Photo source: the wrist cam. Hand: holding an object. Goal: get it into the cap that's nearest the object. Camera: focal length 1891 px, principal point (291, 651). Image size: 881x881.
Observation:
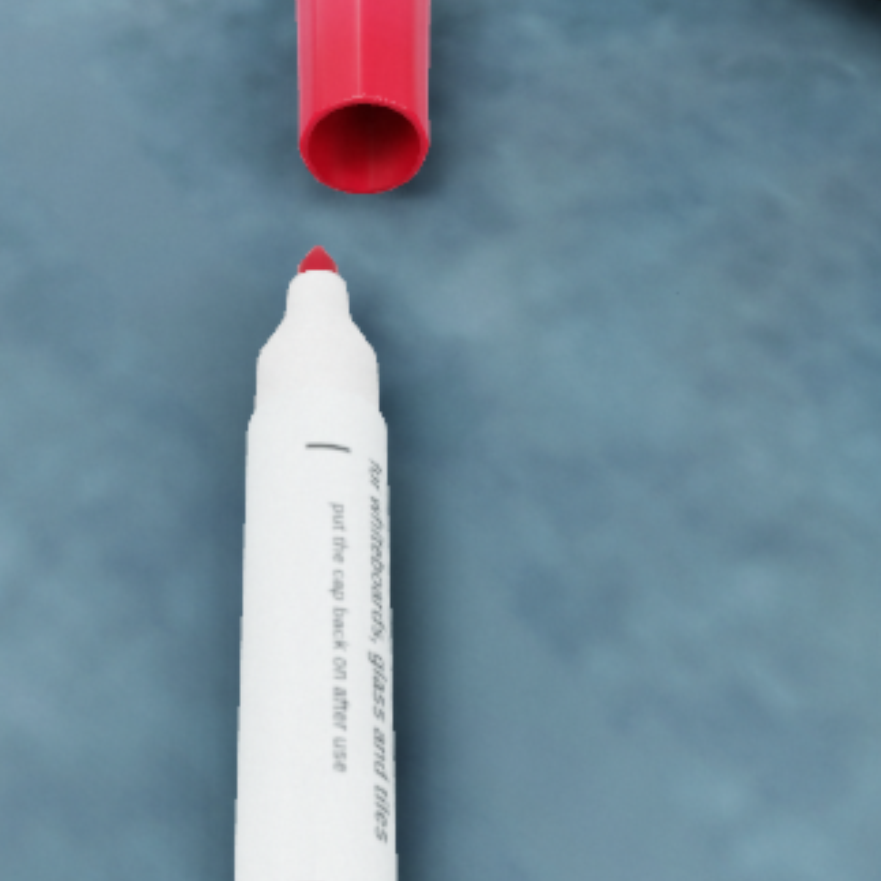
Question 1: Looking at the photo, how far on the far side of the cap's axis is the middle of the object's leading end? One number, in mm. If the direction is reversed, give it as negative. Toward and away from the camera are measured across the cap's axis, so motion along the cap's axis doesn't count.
-1.6
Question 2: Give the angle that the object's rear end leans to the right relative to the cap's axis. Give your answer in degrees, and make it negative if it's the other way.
0.3
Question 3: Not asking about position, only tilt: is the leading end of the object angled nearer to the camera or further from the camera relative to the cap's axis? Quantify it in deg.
Further, 0.2°
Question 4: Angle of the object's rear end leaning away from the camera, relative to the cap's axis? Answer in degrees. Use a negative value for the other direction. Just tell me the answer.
-0.2
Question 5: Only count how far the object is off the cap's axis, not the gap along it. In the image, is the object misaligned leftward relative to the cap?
Yes
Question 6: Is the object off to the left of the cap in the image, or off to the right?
It's off to the left.
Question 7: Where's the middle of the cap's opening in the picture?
(363, 147)
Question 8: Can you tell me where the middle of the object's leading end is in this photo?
(317, 251)
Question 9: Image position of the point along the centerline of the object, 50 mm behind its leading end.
(316, 620)
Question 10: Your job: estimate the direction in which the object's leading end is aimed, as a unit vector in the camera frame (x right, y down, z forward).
[0.01, -0.84, 0.55]
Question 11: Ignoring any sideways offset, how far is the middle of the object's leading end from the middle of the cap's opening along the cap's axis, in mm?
18.5 mm
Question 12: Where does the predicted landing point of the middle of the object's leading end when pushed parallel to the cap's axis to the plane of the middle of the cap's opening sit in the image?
(319, 137)
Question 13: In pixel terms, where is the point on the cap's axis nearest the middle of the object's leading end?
(364, 261)
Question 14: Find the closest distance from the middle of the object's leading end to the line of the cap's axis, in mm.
5.5 mm
